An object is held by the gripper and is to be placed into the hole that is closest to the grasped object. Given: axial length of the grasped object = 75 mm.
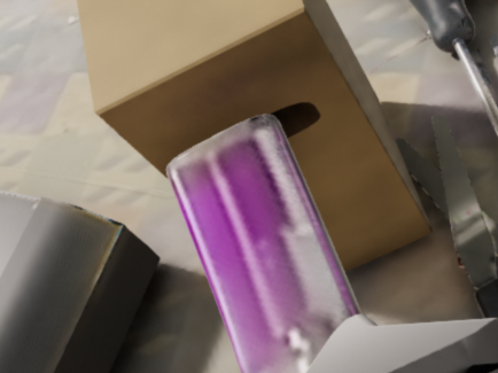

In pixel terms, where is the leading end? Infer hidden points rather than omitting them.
[219, 141]

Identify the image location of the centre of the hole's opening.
[263, 133]

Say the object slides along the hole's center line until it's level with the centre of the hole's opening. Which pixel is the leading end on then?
[209, 101]

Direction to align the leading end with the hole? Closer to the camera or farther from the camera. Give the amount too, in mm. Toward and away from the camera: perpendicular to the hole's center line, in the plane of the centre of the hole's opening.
farther, 13.1 mm

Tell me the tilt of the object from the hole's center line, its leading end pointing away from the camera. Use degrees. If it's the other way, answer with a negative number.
-13

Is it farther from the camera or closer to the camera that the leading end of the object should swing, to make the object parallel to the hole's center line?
farther

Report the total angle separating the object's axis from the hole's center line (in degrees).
14 degrees
